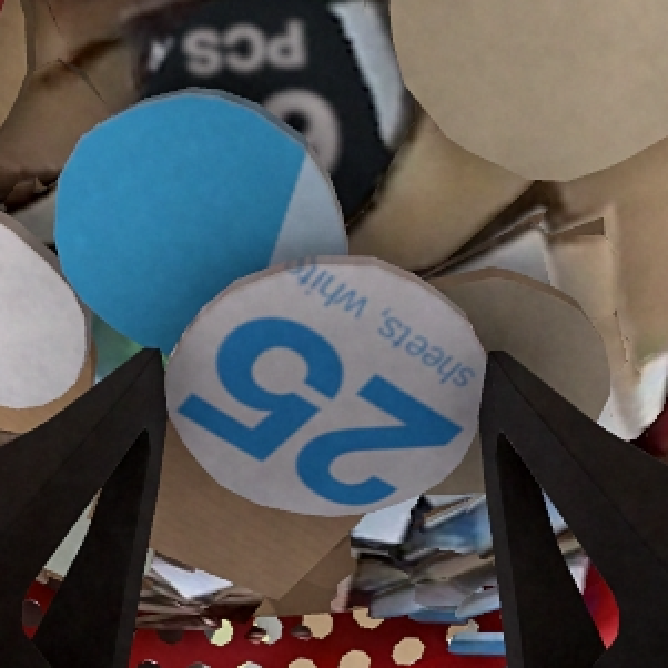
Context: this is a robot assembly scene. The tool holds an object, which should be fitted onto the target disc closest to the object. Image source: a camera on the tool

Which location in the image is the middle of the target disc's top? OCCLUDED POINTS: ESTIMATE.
[470, 404]
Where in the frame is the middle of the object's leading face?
[326, 395]
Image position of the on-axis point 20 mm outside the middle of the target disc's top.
[479, 481]
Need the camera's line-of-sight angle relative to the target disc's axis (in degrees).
42°
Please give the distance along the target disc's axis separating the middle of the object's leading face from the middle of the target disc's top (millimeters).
4 mm
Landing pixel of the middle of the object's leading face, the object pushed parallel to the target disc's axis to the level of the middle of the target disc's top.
[328, 381]
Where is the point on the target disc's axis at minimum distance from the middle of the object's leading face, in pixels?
[472, 418]
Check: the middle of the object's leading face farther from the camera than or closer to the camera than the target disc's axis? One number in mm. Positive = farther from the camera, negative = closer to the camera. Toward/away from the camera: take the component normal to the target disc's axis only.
-7
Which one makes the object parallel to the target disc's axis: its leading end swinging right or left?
Right
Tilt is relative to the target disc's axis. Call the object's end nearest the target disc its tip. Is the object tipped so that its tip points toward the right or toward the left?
Its tip points toward the left.
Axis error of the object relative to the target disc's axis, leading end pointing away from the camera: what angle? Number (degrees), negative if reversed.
5
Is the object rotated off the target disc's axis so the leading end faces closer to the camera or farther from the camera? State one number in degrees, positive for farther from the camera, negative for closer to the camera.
5
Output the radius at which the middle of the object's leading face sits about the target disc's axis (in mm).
28 mm
